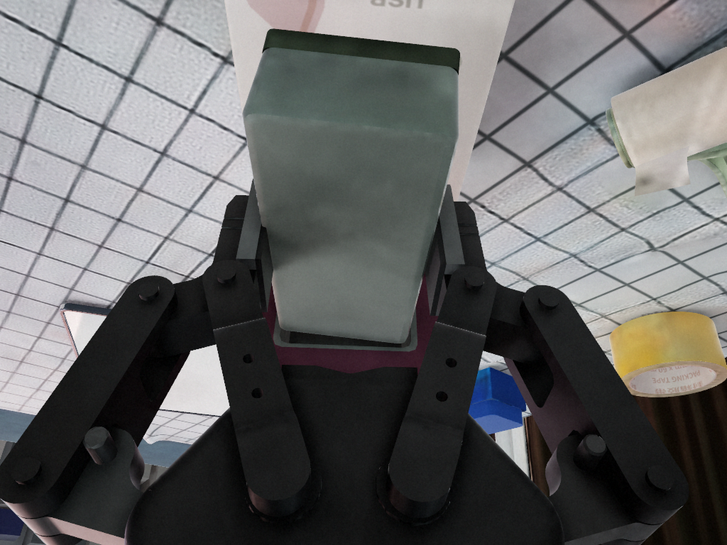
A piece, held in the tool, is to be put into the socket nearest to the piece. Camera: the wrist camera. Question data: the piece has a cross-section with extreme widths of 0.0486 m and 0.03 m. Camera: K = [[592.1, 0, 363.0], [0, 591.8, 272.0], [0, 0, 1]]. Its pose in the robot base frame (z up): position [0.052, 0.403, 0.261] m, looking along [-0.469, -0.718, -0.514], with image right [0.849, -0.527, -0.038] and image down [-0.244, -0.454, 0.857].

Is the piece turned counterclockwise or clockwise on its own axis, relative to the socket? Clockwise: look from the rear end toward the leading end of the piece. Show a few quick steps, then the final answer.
Across its leading end, its midline runs from [287, 297] to [406, 311]
Matched to the socket, that would run from [286, 301] to [407, 306]
So it's rolled about 5° clockwise
Final answer: Clockwise
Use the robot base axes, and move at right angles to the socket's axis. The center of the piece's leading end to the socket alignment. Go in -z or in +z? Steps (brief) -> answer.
Move right ≈ 0.0 mm, along [0.83, -0.56, -0.02]
Move away from the camera ≈ -1.7 mm, along [-0.01, 0.01, -1.00]
z: 0.0 × -0.02 + -1.7 × -1.0 = 1.7 mm
Final answer: +z
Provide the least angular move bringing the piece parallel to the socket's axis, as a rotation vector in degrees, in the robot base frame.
[0, 0, 0]
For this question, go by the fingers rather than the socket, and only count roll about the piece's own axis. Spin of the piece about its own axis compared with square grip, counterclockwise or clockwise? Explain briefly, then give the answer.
Across its leading end, its midline runs from [287, 297] to [406, 311]
Square in the fingers, that would run from [286, 302] to [407, 305]
So it's rolled about 6° clockwise
Final answer: Clockwise
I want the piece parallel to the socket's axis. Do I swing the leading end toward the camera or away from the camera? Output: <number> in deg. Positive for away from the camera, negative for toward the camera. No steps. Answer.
0
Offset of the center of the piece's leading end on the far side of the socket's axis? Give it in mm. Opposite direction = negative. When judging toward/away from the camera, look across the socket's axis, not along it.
1.7
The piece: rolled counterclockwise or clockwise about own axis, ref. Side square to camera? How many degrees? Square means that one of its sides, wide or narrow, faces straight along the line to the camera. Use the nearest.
5° clockwise
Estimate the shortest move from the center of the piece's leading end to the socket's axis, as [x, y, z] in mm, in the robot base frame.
[0.0, 0.0, 1.7]
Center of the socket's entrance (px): [346, 308]
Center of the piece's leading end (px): [347, 304]
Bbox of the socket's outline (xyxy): [279, 271, 411, 348]
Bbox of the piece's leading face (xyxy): [280, 265, 409, 345]
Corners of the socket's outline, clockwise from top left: [286, 271], [409, 276], [411, 348], [279, 342]
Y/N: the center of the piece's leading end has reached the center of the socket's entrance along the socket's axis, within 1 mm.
Yes
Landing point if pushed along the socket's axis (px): [347, 304]
